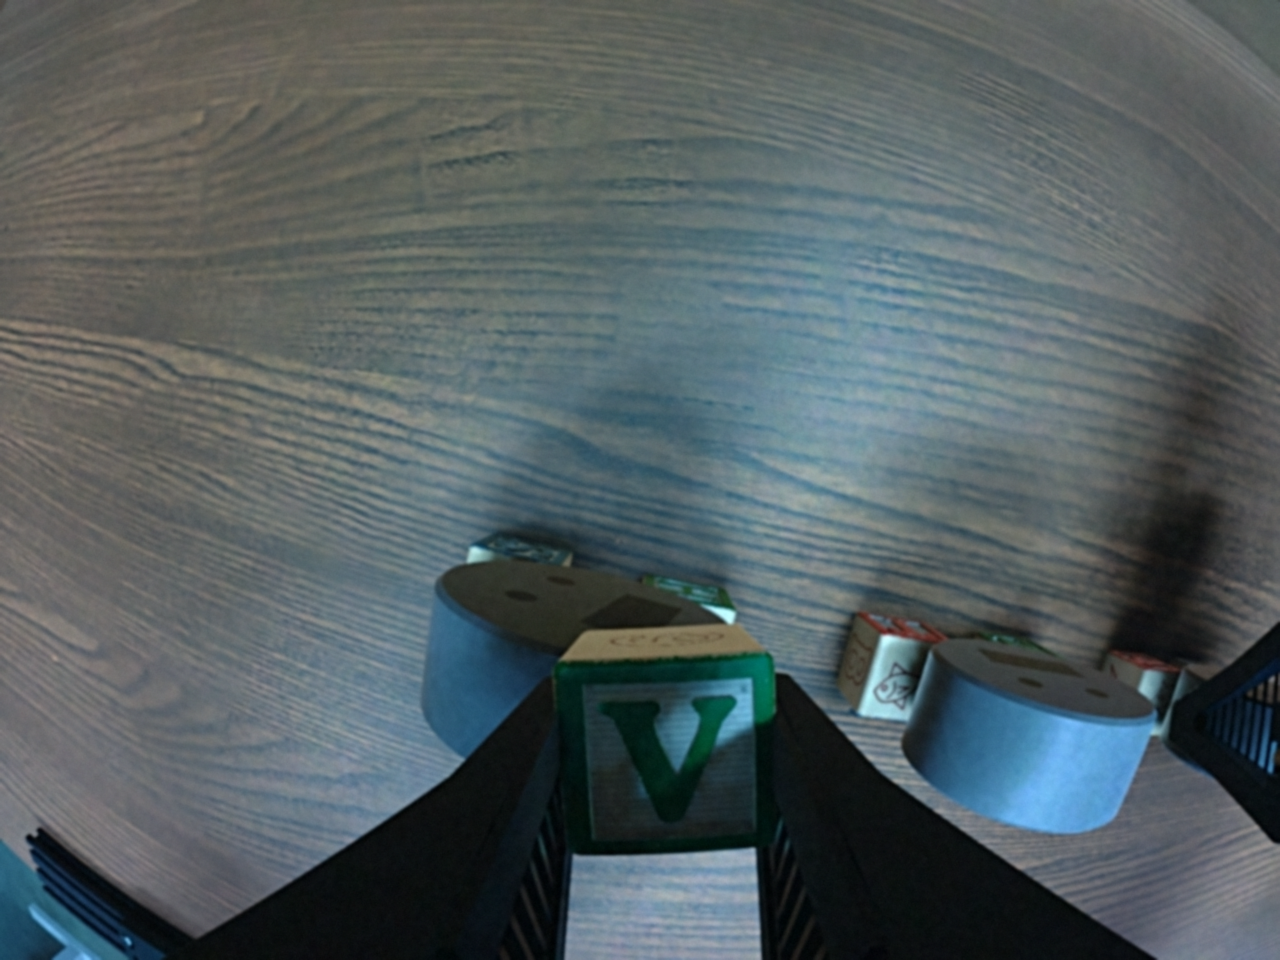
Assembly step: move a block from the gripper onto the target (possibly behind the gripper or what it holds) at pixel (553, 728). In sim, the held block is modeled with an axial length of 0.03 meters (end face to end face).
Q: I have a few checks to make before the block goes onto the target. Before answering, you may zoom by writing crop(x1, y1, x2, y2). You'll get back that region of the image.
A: crop(290, 410, 840, 960)
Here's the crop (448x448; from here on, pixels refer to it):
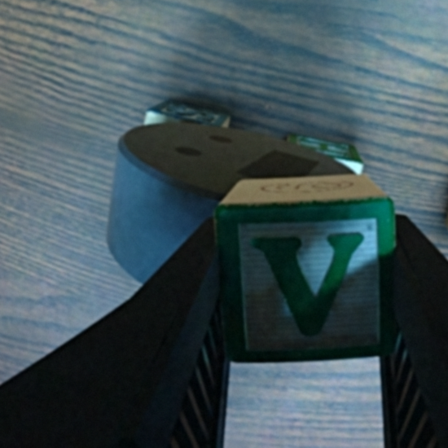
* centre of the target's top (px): [214, 259]
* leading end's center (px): [305, 241]
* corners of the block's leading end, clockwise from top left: [235, 179], [369, 172], [372, 296], [243, 303]
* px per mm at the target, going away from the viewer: 3.6
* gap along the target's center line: 4.1 mm
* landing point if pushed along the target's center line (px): [305, 234]
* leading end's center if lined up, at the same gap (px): [211, 266]
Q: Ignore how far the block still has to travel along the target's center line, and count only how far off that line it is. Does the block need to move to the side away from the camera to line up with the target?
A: Yes
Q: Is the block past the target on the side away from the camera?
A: No
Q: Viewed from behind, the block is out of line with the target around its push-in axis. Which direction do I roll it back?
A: Clockwise
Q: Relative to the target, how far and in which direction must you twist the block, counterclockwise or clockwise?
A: Twist it 15° clockwise.
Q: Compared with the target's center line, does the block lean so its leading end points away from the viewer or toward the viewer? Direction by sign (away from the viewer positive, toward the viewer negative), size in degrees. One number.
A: 9
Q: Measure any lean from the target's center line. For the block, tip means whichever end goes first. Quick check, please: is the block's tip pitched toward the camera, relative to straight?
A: No
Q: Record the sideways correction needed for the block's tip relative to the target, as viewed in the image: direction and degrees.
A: Left, 2°
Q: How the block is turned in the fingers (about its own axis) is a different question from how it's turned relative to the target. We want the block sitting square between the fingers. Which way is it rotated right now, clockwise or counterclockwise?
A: Right now it's rotated counterclockwise, by 2°.
